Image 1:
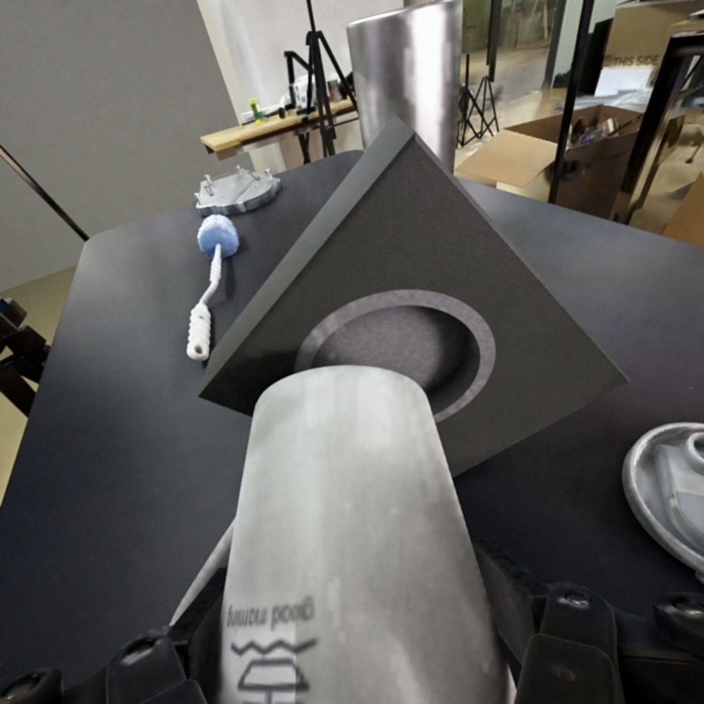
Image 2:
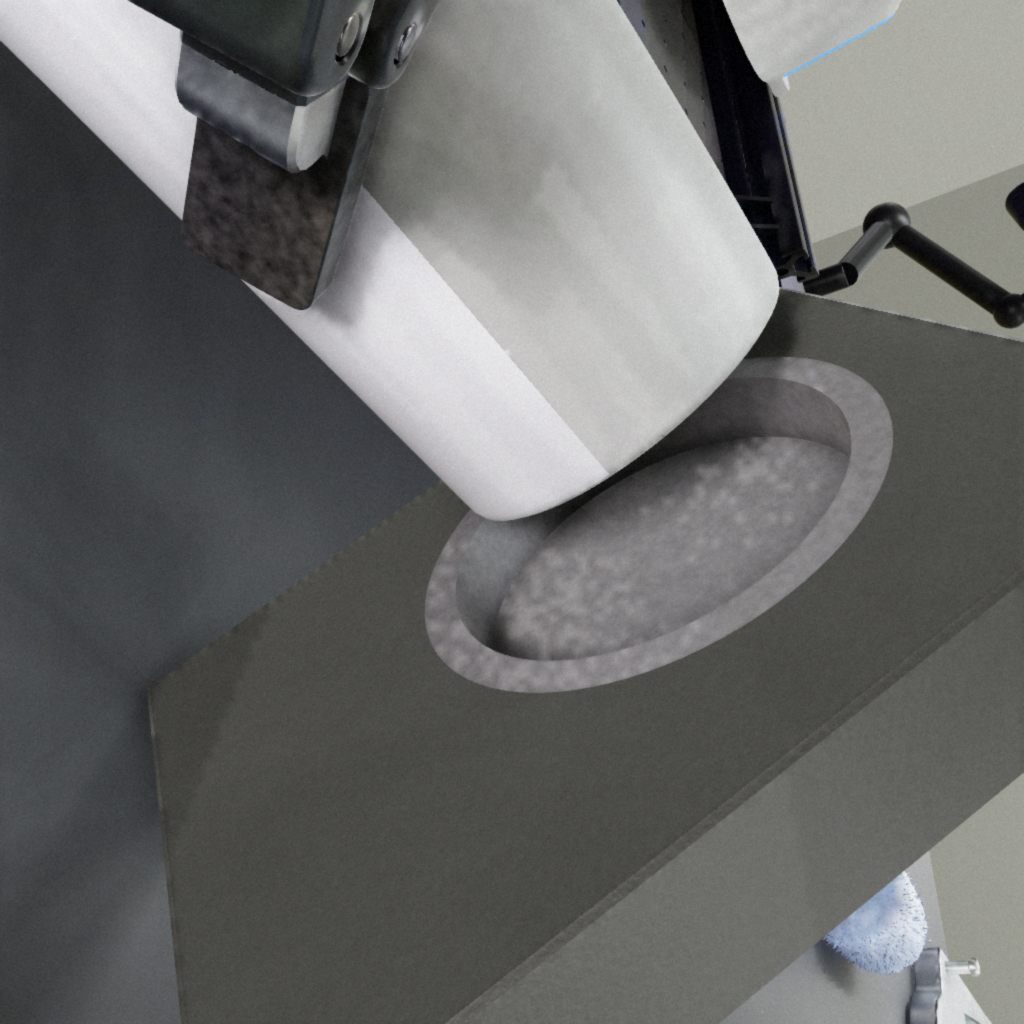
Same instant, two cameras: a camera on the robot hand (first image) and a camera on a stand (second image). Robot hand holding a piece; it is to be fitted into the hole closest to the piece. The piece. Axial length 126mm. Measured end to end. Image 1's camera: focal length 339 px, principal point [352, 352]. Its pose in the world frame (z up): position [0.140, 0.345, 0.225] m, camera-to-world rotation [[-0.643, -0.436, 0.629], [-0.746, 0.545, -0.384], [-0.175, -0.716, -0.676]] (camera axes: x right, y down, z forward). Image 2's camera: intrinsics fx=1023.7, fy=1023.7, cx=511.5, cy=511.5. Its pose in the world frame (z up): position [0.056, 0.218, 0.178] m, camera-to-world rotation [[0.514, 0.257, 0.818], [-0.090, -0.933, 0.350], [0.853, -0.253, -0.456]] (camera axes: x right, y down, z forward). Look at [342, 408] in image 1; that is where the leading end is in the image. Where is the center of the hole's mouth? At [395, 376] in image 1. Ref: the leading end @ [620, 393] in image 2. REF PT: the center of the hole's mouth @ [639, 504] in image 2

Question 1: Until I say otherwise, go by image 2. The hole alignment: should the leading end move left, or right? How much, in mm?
left, 6 mm

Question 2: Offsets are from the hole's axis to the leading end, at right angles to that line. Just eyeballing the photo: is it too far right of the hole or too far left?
It's too far right.

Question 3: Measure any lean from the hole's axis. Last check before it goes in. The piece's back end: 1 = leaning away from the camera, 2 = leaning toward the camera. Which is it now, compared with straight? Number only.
1

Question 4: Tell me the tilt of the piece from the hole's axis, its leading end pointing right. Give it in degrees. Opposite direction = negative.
10

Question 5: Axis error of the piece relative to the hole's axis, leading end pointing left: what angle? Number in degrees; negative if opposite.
-10

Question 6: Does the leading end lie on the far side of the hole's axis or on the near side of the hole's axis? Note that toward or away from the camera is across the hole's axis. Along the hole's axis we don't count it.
far side

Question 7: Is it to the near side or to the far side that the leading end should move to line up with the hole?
near side

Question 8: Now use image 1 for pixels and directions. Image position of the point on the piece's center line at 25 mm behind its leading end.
[347, 468]

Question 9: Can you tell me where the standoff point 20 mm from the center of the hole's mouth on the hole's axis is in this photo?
[405, 413]

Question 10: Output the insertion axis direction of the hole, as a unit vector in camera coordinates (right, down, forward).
[-0.10, -0.67, 0.74]

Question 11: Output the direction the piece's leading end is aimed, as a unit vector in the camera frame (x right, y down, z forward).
[-0.08, -0.81, 0.57]

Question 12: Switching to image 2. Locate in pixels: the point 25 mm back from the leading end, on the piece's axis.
[539, 292]

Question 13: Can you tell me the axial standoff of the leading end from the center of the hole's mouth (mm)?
9 mm

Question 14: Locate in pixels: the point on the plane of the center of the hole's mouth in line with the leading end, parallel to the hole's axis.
[640, 431]

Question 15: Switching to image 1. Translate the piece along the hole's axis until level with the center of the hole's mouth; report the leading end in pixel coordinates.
[341, 392]

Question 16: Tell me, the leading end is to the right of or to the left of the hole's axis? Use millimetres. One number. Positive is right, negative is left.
-25

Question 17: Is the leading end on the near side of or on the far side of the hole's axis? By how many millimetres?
far side, 4 mm

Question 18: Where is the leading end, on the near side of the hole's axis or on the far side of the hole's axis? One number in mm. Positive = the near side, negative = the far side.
-4
